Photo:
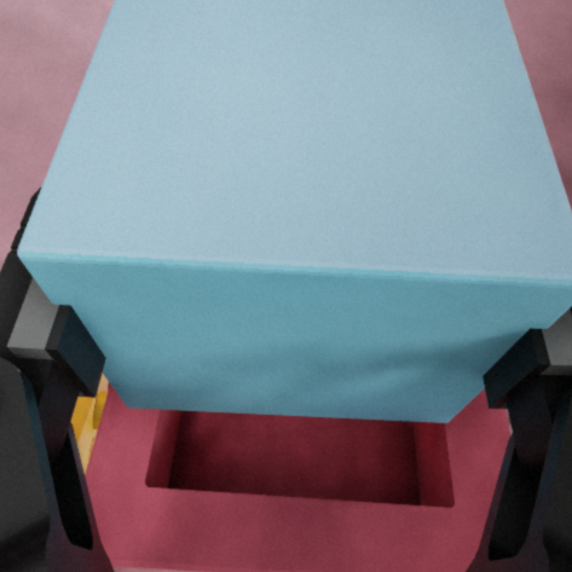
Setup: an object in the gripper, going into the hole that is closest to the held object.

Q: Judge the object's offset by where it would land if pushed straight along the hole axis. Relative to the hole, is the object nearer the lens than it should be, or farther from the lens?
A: Farther

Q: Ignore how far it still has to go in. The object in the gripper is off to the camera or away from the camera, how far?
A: Away from the camera, 7.9 mm.

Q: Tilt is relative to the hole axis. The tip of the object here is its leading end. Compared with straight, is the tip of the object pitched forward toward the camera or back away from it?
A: The tip is pitched back away from the camera.

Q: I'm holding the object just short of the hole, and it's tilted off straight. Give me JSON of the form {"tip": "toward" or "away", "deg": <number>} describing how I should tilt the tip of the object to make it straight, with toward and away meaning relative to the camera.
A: {"tip": "toward", "deg": 5}

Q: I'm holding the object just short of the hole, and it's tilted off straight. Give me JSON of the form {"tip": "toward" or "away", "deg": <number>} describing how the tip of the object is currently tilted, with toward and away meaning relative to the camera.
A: {"tip": "away", "deg": 5}

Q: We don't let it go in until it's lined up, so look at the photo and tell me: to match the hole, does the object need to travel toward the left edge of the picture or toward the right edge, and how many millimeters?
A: Toward the right edge, 5.5 mm

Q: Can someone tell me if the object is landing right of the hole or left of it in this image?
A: It's landing left of it.
